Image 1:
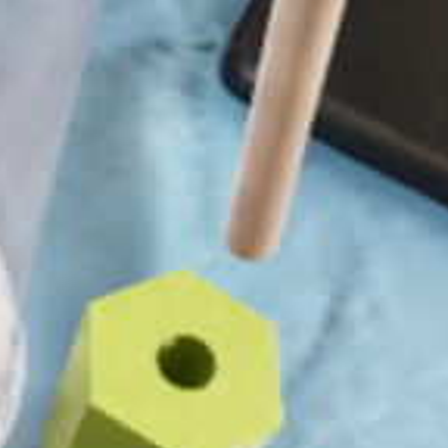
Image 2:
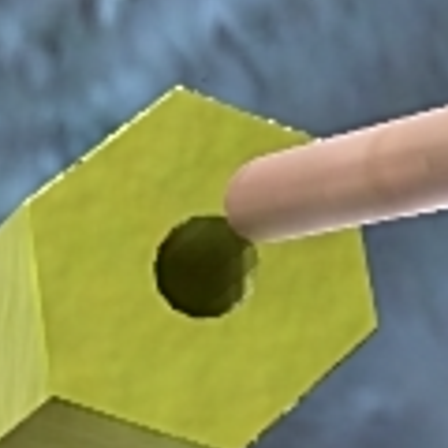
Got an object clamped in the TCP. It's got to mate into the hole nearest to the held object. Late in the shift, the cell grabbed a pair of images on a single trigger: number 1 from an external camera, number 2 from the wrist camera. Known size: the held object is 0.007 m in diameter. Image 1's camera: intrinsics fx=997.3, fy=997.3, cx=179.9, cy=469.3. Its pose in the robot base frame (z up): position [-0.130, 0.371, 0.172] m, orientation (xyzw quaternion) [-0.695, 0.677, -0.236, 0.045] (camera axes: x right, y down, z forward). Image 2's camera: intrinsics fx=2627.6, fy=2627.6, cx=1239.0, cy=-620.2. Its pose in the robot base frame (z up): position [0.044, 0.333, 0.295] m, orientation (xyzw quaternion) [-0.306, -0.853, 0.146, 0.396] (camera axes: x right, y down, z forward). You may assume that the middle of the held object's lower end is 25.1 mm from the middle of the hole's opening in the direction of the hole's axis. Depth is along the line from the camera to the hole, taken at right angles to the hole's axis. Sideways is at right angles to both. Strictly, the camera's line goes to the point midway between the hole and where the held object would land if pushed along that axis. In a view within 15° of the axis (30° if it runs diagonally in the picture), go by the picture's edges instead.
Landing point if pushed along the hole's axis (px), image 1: (193, 342)
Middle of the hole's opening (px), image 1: (186, 362)
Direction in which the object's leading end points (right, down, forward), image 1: [-0.12, 0.53, 0.84]
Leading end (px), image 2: (264, 200)
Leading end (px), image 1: (249, 244)
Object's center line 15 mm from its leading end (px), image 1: (272, 150)
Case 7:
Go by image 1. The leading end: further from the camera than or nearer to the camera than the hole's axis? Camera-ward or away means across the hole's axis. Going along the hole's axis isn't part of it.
Further
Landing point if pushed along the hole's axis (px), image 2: (166, 281)
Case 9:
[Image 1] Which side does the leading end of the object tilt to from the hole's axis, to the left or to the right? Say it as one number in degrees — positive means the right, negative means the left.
11
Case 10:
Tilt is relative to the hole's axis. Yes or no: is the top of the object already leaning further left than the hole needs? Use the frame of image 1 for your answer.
yes
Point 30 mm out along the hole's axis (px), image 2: (327, 167)
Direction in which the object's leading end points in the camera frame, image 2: [-0.59, 0.31, 0.75]
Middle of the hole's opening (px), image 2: (207, 266)
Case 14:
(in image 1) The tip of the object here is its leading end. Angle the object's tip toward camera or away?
away
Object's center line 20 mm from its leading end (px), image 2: (344, 181)
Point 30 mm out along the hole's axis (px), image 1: (254, 243)
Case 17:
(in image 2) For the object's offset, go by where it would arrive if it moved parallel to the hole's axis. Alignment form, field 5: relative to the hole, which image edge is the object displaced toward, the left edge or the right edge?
Left edge
